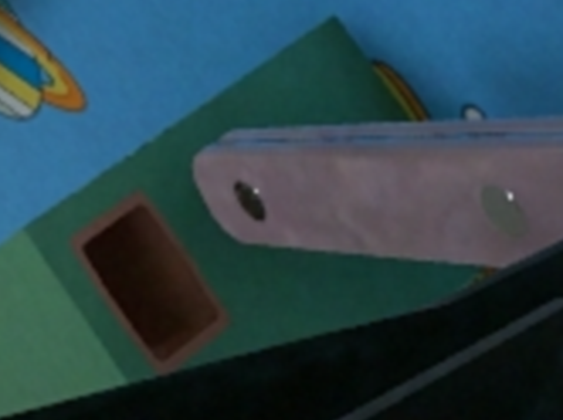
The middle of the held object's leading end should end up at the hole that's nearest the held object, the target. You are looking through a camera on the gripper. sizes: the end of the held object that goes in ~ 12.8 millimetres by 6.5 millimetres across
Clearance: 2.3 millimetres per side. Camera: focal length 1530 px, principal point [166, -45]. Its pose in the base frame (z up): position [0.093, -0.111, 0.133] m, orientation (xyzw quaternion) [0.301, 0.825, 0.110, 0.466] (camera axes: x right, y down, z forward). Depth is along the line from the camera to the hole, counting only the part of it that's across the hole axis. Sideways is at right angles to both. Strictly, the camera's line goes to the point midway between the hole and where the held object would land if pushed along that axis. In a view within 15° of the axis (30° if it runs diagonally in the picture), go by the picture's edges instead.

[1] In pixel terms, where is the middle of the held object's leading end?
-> [221, 186]
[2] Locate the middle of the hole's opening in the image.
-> [150, 281]
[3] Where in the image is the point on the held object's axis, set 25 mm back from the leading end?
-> [330, 188]
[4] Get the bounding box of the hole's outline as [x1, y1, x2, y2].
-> [77, 200, 222, 366]
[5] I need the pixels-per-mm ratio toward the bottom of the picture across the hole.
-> 8.2
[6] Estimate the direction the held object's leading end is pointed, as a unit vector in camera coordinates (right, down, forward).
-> [-0.45, 0.12, 0.89]
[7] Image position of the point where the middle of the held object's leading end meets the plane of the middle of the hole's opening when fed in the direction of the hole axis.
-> [192, 204]
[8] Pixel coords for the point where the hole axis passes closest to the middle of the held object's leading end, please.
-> [178, 265]
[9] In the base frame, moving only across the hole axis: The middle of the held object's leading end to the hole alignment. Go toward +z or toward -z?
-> +z
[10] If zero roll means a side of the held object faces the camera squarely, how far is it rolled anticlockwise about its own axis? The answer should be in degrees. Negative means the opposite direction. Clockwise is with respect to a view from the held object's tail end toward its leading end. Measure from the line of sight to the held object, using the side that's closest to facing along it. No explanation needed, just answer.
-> 32
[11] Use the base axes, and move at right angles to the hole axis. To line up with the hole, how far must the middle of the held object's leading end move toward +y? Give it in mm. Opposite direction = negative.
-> 4.3
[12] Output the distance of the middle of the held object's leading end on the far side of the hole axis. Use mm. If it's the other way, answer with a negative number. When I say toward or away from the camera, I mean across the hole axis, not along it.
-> 10.6
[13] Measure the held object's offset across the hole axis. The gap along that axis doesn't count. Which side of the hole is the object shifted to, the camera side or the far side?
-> The far side, 10.6 mm.
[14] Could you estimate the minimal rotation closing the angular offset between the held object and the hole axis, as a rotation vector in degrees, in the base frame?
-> [0, -6, 15]
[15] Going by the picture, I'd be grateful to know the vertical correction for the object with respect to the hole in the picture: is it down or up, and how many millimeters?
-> Down, 5.5 mm
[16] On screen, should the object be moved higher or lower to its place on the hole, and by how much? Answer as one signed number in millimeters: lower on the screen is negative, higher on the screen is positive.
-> -5.5 mm
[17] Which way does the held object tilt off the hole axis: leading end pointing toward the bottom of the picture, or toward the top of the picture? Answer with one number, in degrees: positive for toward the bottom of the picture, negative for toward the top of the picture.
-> -16
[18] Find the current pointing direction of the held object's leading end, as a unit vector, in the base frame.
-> [0.96, -0.26, -0.11]
